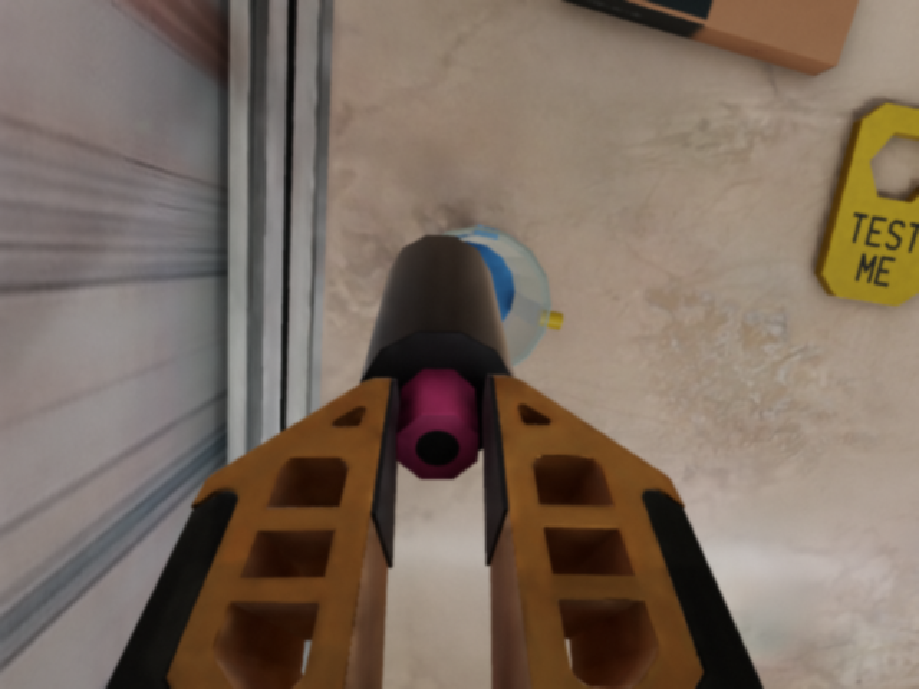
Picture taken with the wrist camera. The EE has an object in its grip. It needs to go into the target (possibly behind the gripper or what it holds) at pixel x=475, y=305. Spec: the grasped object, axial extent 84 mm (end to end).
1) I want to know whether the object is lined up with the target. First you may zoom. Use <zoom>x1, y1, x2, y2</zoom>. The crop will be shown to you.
<zoom>220, 100, 650, 530</zoom>
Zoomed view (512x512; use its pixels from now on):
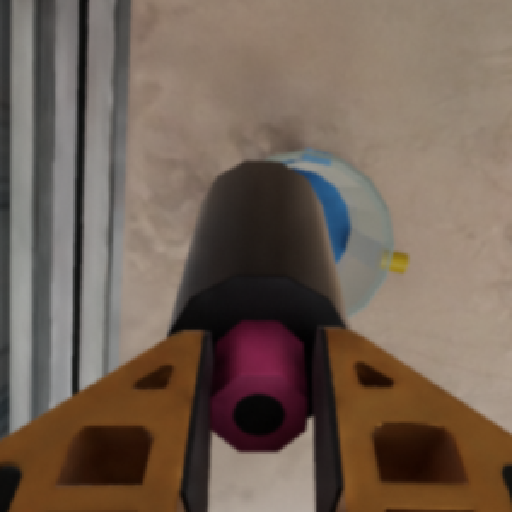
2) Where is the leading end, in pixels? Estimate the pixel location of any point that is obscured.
(261, 219)
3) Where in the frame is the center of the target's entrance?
(304, 244)
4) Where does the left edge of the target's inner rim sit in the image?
(223, 244)
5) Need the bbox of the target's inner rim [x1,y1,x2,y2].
[223, 162, 383, 323]
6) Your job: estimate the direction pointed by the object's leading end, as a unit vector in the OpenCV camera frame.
[-0.03, -0.45, 0.89]
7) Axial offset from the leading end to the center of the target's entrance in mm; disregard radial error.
Unclear when looking along the axis: roughly 0 to 12 mm. A side view would help.
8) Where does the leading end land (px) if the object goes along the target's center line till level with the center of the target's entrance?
(261, 217)
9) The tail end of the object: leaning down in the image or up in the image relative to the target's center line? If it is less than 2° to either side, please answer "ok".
Down
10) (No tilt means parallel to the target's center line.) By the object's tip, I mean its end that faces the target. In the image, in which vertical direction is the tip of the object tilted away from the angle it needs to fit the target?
Up
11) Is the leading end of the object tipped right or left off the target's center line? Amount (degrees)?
Right, 1°
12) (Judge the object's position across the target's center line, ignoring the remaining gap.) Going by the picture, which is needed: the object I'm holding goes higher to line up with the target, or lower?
lower
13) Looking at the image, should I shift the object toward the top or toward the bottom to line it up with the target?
Shift it toward the bottom of the image.
